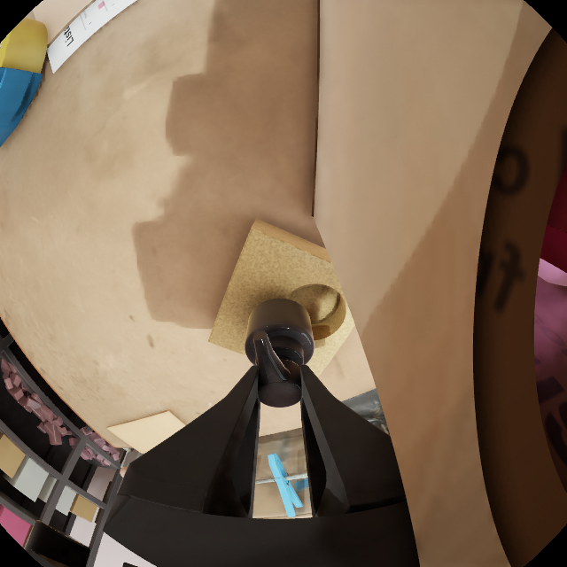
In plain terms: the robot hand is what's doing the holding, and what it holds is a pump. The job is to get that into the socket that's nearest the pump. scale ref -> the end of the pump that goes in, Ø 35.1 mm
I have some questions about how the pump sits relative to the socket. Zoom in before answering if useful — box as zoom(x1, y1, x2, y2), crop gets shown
zoom(200, 230, 400, 430)
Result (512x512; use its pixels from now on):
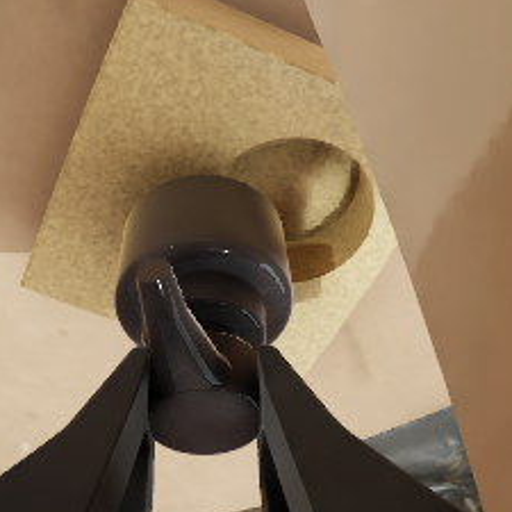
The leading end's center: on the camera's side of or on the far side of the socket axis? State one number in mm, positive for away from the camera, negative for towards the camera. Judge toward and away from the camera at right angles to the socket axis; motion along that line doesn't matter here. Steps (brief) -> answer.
Leading end at (203, 241), socket at (290, 215)
Gap along the axis ≈ 6.4 mm
Pushed straight in, it lands at (203, 226)
Its miss has a component of 3.8 px away from the camera
Scale that way ≈ 3.71 px/mm
Offset = 3.8 / 3.71 = 1.0 mm
So: 1.0
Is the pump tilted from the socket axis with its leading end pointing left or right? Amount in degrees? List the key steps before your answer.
Leading end at (203, 241)
30 mm back along its center line: (204, 341)
If it were straight, that would be at (201, 333)
The difference has a component of 1.7 px right
At about 5.45 px/mm, that's 1.7 / 5.45 = 0.3 mm
Its rear end leans asin(0.3 / 30) = 1° that way, so its leading end points left
So: 1° left
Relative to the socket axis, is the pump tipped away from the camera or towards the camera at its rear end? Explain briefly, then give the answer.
If it were straight, the pump would be seen about 34° from end-on
It's seen about 38° from end-on
Its rear end leans 38 - 34 = 4° away from the camera, so its leading end points towards the camera
So: away
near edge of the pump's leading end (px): (194, 174)
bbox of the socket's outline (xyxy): [204, 137, 374, 283]
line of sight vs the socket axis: 32°
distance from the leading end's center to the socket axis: 19.9 mm
